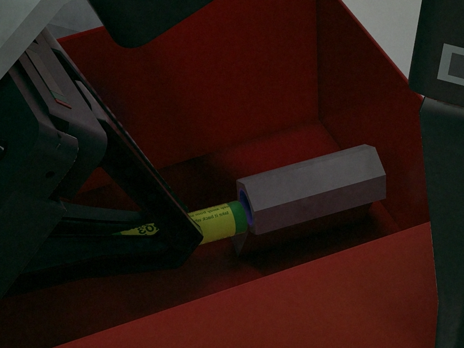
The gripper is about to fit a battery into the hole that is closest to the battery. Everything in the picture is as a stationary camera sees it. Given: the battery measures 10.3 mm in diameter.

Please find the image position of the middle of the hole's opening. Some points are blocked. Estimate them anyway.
(245, 207)
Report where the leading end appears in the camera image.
(244, 215)
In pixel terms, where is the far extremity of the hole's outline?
(242, 208)
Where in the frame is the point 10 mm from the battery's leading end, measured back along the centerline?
(215, 223)
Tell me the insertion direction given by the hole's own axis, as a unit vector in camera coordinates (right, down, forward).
[0.94, -0.26, 0.22]
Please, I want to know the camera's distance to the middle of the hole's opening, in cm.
54.5 cm
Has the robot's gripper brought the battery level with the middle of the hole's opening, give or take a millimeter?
Yes
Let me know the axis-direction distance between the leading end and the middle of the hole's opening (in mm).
0.8
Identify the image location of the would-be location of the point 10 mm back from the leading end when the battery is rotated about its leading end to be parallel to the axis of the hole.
(214, 224)
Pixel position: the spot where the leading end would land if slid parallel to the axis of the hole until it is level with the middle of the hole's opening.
(246, 214)
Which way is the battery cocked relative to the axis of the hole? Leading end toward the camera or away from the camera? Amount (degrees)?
7° away
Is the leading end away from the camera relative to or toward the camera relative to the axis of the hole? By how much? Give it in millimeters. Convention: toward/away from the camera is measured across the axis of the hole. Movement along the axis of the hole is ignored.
1.5 mm away
